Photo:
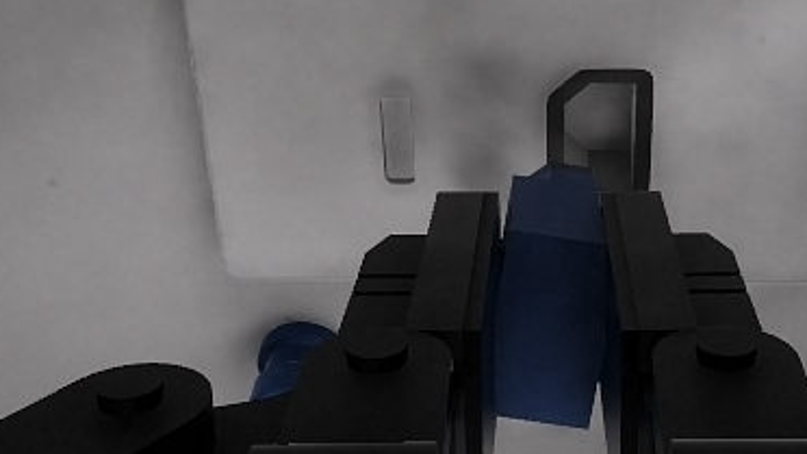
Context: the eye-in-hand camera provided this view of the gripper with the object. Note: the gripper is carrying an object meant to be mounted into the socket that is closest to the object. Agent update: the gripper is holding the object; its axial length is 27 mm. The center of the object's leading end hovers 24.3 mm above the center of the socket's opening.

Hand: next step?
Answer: Tilt the object's back end 14.6 deg away from the camera, pivoting on its leading end. Shift the object 6.3 mm right and 3.1 mm away from the camera. Then guide it straight in.
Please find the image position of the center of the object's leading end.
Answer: (549,230)
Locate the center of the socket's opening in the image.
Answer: (599,140)
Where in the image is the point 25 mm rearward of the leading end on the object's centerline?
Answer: (549,324)
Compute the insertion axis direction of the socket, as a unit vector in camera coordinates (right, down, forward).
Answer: [0.01, -0.51, 0.86]
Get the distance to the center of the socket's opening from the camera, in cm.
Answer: 19.3 cm
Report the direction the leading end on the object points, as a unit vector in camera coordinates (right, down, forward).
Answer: [-0.02, -0.28, 0.96]
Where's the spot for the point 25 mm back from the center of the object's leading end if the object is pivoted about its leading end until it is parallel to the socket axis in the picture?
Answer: (543,375)
